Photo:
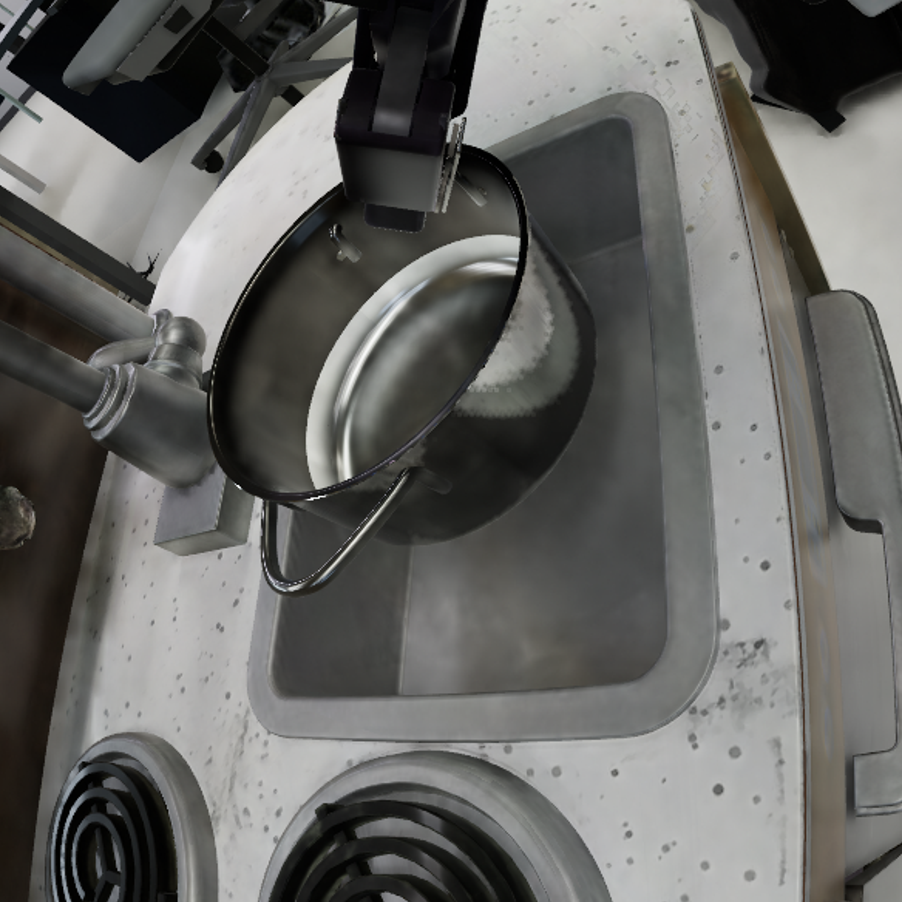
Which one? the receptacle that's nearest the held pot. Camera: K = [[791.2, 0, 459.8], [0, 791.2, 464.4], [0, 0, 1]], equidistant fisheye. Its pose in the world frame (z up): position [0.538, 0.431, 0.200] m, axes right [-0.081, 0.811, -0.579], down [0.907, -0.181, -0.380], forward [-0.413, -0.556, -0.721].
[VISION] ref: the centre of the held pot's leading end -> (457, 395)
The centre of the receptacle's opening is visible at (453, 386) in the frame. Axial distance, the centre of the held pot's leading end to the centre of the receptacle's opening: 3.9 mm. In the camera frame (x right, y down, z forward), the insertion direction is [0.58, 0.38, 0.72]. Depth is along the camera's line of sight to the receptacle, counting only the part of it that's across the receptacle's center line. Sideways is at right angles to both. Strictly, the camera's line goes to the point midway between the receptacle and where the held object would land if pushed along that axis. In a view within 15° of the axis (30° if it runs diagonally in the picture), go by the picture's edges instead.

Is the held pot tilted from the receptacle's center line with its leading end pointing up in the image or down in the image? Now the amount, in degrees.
down, 1.3°
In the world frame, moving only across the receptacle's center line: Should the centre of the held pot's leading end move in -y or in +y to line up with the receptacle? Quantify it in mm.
-y, 5.4 mm
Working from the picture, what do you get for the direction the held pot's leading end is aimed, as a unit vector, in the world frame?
[0.01, -0.03, -1.00]
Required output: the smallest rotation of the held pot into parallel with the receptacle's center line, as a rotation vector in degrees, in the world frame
[2, 0, 0]
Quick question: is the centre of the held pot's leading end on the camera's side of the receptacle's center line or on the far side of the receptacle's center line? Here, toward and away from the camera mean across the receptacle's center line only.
camera's side
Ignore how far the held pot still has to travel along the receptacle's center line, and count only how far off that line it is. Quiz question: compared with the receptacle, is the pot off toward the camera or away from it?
Toward it
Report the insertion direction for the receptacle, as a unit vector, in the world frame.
[0.00, 0.00, -1.00]
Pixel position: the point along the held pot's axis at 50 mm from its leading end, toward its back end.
(368, 324)
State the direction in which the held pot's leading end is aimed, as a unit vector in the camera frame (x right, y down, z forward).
[0.56, 0.39, 0.73]
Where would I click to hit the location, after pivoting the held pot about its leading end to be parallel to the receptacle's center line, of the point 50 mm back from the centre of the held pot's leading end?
(365, 326)
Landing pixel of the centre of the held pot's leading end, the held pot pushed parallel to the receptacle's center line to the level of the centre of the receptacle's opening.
(463, 400)
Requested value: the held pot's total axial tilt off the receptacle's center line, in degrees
1.6°
